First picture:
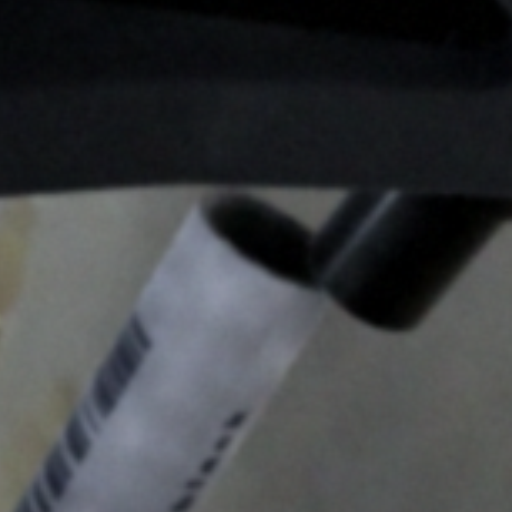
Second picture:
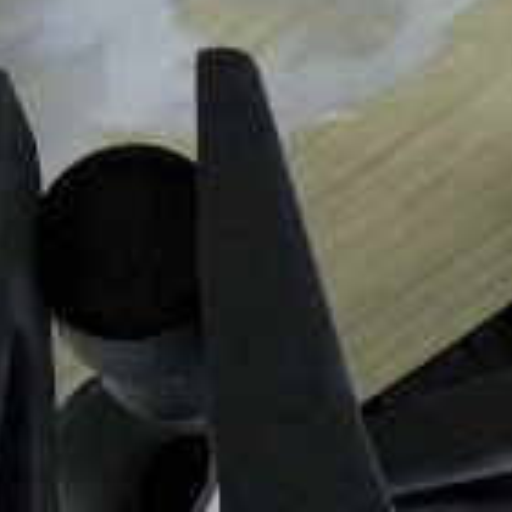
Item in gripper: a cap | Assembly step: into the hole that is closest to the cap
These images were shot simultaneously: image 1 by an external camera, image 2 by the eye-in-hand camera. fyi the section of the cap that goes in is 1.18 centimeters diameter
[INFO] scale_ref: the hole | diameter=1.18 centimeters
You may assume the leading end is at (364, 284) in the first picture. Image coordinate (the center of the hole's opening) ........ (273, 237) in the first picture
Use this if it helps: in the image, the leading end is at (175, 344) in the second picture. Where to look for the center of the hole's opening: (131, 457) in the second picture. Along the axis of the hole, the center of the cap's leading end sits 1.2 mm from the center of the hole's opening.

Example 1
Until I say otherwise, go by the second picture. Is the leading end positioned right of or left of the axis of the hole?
right
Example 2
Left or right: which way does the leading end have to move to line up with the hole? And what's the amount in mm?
left, 4 mm
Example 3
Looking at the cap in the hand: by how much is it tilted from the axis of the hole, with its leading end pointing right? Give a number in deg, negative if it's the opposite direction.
-8
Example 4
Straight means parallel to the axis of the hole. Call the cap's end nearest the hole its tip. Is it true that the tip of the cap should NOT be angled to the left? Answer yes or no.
yes
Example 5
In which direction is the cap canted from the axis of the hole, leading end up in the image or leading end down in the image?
down
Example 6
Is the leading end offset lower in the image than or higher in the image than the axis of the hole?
higher
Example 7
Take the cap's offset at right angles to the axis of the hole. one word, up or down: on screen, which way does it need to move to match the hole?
down
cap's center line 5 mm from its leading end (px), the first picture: (397, 242)
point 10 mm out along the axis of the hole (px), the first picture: (332, 142)
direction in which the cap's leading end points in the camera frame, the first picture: [-0.56, 0.73, 0.39]
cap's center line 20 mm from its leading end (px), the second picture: (136, 256)
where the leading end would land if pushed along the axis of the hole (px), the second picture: (179, 348)
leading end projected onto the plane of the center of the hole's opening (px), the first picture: (357, 295)
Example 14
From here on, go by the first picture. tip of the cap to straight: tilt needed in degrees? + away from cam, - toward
-7°
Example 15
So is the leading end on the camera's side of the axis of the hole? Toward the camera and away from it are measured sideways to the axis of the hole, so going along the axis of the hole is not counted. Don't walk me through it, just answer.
yes
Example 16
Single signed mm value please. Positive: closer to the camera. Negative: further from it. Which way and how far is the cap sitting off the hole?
1
